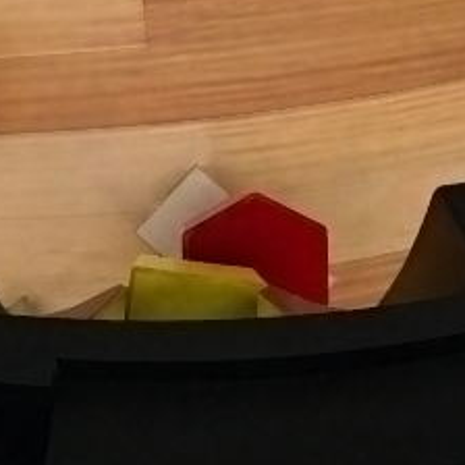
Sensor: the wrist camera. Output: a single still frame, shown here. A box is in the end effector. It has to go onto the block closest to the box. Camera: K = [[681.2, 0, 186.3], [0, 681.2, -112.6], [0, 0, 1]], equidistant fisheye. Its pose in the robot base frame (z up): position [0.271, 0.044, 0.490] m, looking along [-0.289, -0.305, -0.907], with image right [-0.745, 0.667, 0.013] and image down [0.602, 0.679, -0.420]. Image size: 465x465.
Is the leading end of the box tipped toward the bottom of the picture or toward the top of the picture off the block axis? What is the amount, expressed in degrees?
0°
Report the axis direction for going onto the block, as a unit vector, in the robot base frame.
[0.00, 0.00, -1.00]
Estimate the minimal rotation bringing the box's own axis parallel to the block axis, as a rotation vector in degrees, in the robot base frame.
[-1, 0, 0]
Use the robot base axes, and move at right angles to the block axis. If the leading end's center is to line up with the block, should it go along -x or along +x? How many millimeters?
20.1 mm -x
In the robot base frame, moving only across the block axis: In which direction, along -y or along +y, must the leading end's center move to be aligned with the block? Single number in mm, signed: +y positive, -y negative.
3.1
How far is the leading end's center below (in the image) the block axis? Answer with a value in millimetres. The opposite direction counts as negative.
11.2
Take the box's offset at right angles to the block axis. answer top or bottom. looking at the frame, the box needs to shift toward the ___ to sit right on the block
top
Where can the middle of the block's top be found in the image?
(256, 271)
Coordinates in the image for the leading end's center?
(189, 316)
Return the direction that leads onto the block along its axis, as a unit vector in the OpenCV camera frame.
[-0.01, 0.42, 0.91]
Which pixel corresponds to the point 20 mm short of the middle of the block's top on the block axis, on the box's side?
(266, 282)
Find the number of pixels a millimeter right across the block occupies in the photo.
3.9
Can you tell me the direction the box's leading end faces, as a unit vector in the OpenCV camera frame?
[0.00, 0.43, 0.90]
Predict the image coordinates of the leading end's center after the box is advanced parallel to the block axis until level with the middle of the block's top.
(189, 314)
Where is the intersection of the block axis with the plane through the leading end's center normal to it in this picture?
(258, 273)
